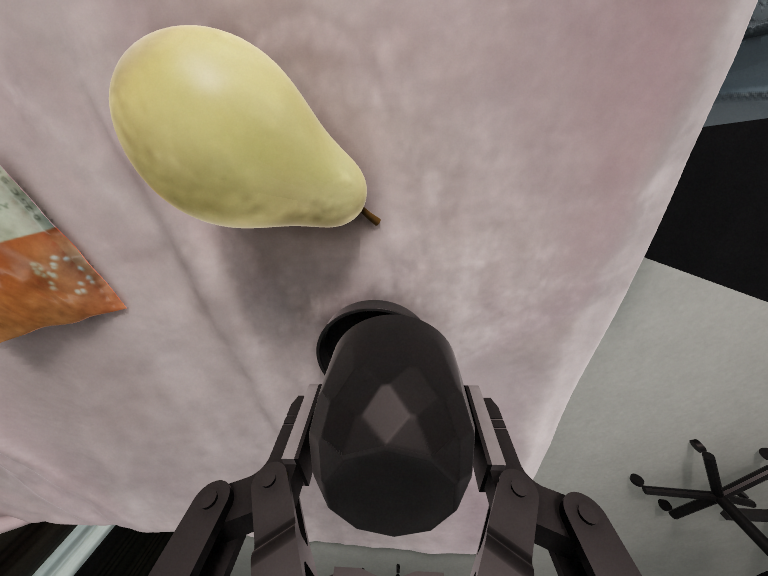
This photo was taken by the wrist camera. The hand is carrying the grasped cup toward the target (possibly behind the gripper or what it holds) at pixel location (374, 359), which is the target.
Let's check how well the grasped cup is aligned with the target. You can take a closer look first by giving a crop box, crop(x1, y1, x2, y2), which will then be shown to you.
crop(220, 176, 620, 576)
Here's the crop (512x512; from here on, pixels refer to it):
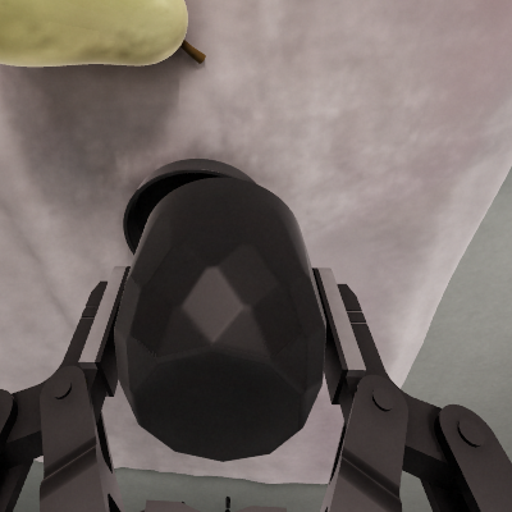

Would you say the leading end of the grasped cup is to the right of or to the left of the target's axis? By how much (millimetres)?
Right, 12.4 mm

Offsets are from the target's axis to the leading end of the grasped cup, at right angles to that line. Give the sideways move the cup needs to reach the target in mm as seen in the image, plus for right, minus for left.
-12.4 mm

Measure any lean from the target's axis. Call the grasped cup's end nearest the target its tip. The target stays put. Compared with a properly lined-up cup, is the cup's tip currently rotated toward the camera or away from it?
The tip is rotated 6° away from the camera.

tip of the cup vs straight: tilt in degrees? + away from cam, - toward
+6°

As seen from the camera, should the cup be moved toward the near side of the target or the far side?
far

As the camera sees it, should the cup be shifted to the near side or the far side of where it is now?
the far side
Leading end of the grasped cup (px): [221, 248]
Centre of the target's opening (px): [198, 234]
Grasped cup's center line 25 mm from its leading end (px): [220, 289]
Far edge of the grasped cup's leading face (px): [216, 307]
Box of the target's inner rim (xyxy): [127, 173, 270, 285]
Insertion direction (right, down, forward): [0.06, -0.44, 0.90]
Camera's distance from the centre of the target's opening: 17.7 cm

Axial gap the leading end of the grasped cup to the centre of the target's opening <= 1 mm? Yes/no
No
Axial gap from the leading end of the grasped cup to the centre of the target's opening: 18.6 mm
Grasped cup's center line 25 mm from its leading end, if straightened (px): [220, 294]
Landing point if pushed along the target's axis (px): [222, 222]
